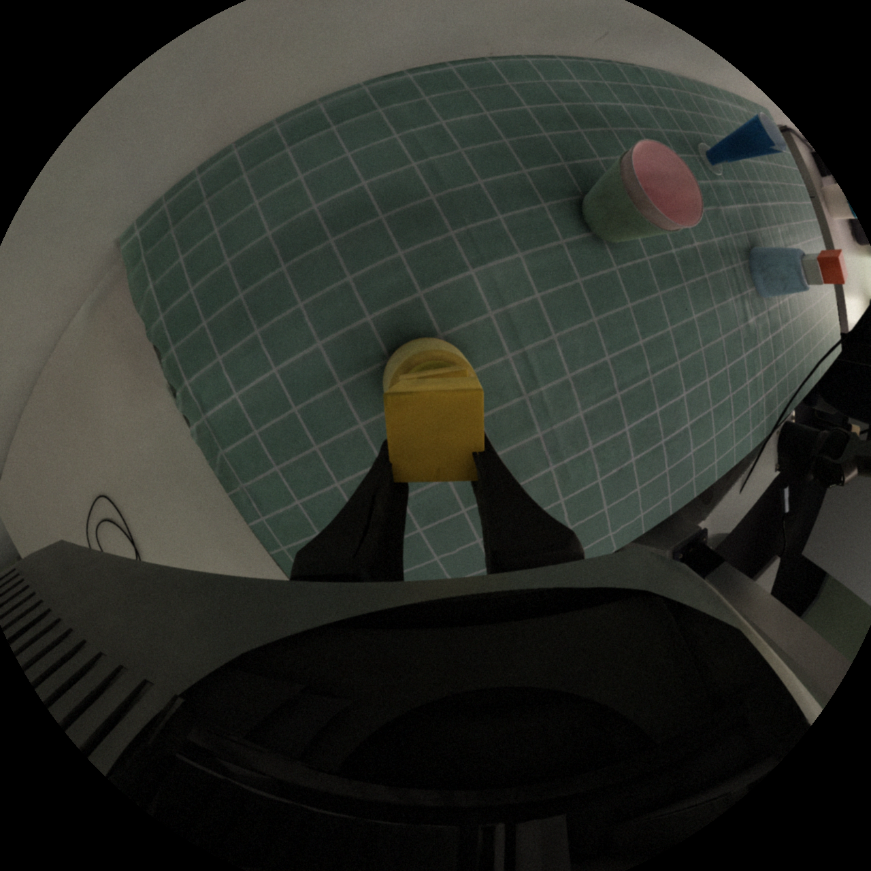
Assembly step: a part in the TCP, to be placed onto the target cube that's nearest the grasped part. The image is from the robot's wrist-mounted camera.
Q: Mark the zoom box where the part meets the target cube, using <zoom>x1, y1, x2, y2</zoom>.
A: <zoom>370, 320, 520, 470</zoom>
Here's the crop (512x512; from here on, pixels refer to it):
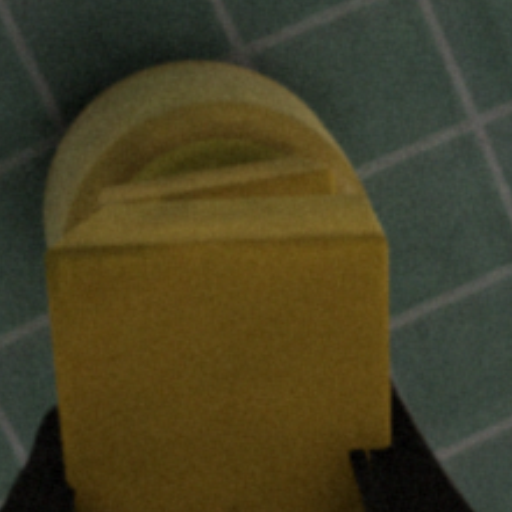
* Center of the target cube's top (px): (232, 302)
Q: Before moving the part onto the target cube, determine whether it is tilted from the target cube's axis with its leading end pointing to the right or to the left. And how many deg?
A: 8° right
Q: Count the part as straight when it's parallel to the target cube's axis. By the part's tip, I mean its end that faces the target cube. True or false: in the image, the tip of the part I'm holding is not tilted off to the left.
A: True
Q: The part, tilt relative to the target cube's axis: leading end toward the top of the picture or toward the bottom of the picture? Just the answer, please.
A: Up
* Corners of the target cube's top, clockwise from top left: (91, 206), (334, 166), (365, 395), (133, 435)
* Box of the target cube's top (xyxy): [91, 166, 365, 435]
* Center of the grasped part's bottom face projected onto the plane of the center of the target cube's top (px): (231, 306)
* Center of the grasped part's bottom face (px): (239, 325)
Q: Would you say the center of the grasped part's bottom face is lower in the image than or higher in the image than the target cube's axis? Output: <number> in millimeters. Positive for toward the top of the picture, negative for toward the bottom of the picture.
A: -0.5
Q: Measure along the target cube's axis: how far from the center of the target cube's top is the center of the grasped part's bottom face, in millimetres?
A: Hard to tell from nearly end-on: probably 1 to 18 mm. A side view would settle it.
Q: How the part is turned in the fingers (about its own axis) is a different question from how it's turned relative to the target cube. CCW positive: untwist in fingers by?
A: +5°
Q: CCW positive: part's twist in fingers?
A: -5°
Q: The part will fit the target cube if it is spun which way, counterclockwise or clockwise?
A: counterclockwise
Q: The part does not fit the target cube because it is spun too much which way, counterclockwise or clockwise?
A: clockwise
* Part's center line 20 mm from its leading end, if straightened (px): (254, 360)
